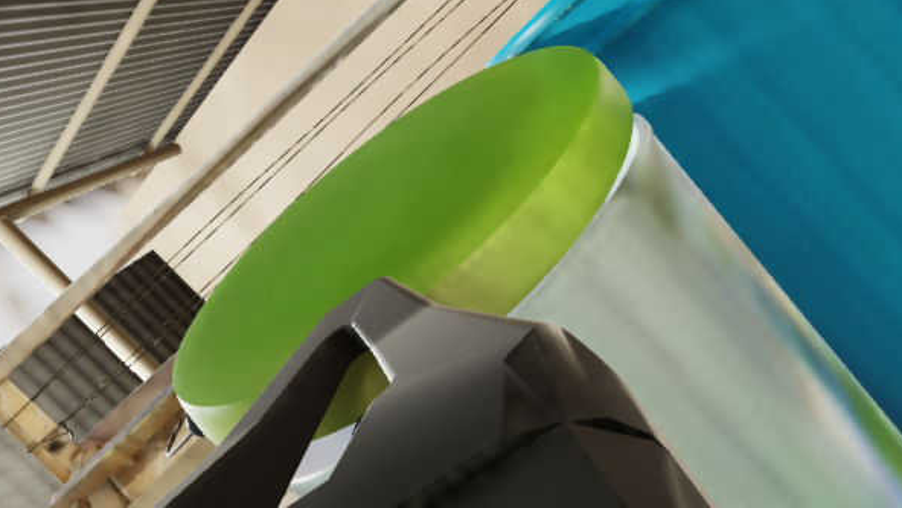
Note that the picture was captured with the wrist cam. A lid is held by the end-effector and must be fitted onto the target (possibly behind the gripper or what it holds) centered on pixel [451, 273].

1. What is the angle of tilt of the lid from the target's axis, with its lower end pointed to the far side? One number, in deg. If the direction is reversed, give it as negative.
15
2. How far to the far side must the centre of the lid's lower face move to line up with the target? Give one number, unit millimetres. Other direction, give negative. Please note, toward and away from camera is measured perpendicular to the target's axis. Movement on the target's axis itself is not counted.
3
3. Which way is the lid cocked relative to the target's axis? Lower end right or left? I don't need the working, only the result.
left
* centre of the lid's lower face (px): (402, 227)
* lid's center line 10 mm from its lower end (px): (380, 200)
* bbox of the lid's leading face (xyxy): [200, 76, 633, 452]
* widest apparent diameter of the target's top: 518 px
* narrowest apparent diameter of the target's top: 111 px
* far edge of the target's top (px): (427, 249)
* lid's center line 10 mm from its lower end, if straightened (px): (377, 201)
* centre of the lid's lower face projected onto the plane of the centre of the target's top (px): (450, 276)
